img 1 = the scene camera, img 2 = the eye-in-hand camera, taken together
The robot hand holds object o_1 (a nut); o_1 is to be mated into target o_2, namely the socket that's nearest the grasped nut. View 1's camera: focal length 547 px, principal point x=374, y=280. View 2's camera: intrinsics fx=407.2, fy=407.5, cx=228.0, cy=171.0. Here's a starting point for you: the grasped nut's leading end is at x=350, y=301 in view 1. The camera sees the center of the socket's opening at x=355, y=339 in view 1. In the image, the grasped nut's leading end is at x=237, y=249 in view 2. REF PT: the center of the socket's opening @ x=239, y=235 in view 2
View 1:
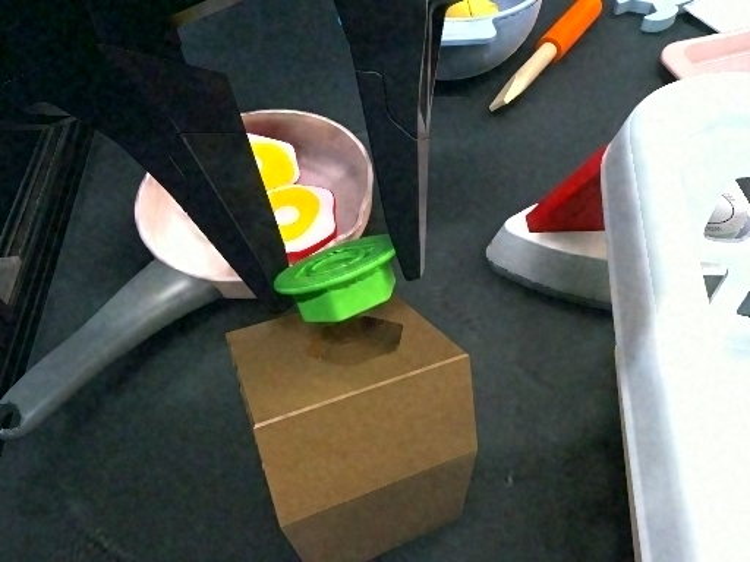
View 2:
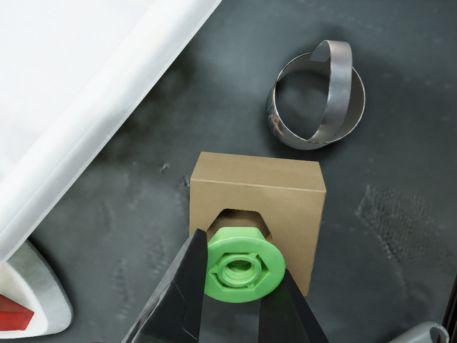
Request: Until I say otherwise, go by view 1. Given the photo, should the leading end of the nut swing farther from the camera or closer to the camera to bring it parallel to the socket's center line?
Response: Farther

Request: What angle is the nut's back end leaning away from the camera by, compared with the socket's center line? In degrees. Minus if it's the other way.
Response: 6

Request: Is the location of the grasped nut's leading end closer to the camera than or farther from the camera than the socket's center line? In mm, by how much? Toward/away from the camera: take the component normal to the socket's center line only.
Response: Closer, 1.6 mm

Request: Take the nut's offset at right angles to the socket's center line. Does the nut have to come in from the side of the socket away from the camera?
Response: No

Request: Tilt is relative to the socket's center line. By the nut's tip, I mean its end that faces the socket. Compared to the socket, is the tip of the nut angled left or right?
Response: Right.
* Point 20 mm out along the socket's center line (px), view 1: x=343, y=272
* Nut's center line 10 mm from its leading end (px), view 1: x=338, y=267
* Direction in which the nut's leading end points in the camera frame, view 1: [0.32, 0.91, 0.28]
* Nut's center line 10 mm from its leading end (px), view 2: x=239, y=268
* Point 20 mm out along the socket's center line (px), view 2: x=235, y=265
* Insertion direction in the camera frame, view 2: [0.09, -0.42, 0.90]
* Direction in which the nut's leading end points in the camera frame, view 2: [-0.05, -0.55, 0.83]
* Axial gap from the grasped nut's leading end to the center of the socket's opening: 12.2 mm
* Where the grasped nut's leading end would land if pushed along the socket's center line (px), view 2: x=239, y=232
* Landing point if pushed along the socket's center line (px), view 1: x=357, y=341

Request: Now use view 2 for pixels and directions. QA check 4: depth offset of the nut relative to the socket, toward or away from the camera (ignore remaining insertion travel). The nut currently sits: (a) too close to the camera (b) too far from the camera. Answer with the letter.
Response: a

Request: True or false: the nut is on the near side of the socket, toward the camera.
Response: True
